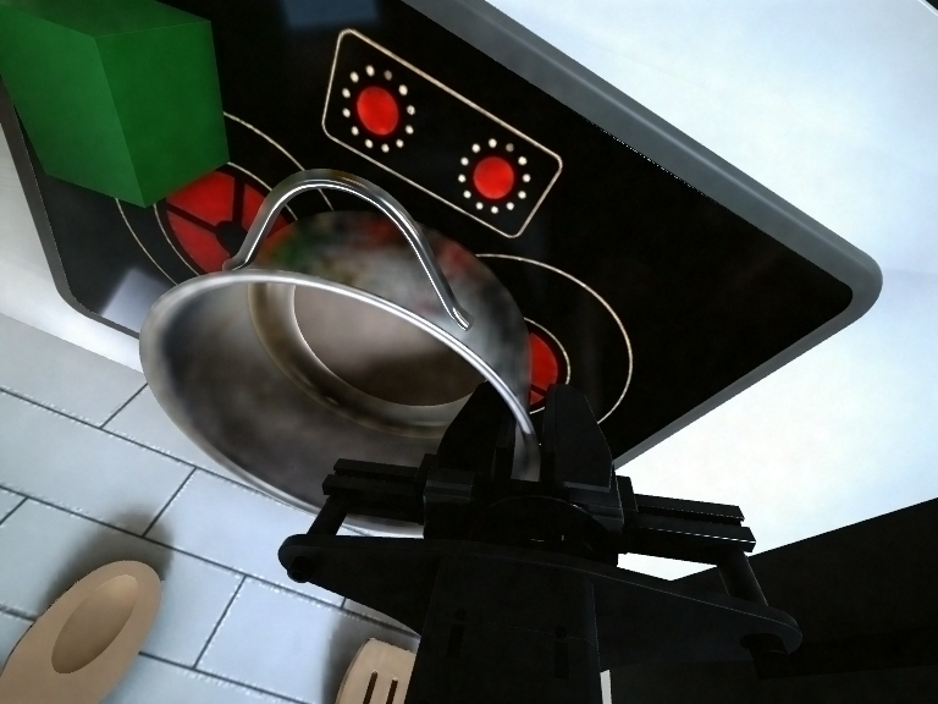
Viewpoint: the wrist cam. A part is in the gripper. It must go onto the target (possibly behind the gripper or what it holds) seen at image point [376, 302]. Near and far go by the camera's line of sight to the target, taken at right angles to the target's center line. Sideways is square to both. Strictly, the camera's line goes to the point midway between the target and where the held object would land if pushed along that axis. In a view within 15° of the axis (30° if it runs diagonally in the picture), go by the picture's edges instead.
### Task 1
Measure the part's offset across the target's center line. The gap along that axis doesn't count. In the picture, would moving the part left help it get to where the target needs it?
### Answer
Yes

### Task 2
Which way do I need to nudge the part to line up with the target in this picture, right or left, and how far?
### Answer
Left, 12.2 mm

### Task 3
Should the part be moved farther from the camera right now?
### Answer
No

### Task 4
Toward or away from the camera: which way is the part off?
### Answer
Away from the camera

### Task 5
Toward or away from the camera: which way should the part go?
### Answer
Toward the camera
